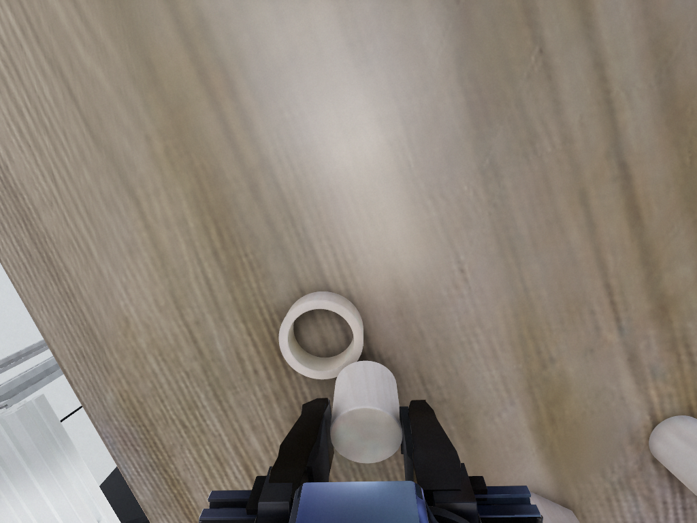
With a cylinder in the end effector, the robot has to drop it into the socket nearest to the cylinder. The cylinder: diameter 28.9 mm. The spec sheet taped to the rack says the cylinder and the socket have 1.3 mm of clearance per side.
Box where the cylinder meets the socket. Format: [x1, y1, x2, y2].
[280, 200, 560, 480]
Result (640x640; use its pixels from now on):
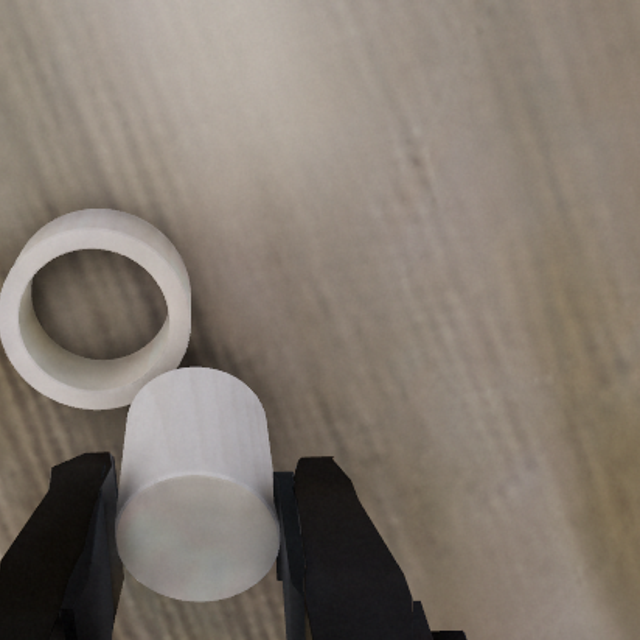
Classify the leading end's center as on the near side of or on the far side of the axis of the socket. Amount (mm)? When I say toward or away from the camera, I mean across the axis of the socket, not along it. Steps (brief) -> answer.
Leading end at (196,426), socket at (93,322)
Gap along the axis ≈ 5.9 mm
Pushed straight in, it lands at (196,411)
Its miss has a component of 76.6 px to the far side
Scale that way ≈ 4.36 px/mm
Offset = 76.6 / 4.36 = 17.6 mm
Answer: Far side, 17.6 mm
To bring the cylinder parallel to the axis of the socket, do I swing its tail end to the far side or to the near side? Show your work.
If it were straight, the cylinder would be seen about 31° from end-on
It's seen about 38° from end-on
Its tail end leans 38 - 31 = 7° to the far side, so its leading end points to the near side
Answer: Near side
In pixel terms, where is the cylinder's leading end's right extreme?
(265,433)
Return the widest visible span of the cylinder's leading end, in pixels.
140 px
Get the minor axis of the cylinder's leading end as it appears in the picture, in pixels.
116 px
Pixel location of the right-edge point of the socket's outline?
(169,330)
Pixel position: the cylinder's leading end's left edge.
(127,418)
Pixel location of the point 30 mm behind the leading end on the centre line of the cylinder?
(197,540)
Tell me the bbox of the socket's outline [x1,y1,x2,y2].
[18, 250, 169, 391]
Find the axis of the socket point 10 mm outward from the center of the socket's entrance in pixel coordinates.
(87,343)
